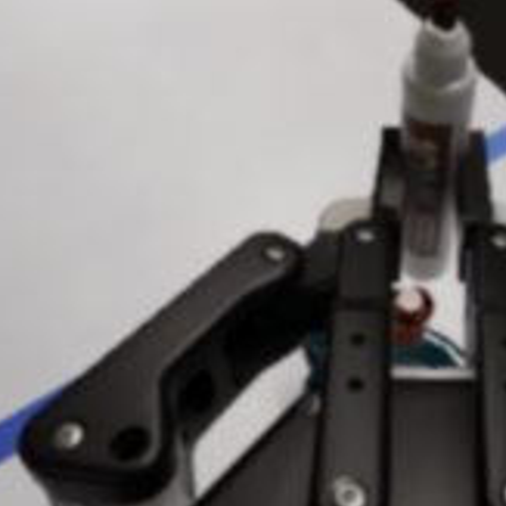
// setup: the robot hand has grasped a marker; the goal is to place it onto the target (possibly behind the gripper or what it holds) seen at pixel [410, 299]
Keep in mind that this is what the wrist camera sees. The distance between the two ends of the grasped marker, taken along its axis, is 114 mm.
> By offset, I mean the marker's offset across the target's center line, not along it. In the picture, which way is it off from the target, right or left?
right
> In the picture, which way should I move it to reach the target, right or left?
left
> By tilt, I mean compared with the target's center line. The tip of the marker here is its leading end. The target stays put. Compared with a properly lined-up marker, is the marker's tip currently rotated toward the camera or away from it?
The tip is rotated 3.2° away from the camera.
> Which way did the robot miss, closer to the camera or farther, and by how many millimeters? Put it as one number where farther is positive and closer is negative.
+2 mm
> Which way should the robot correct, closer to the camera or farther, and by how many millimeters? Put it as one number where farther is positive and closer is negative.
-2 mm
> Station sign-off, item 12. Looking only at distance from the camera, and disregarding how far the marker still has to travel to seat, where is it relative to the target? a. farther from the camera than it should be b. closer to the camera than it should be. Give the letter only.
a
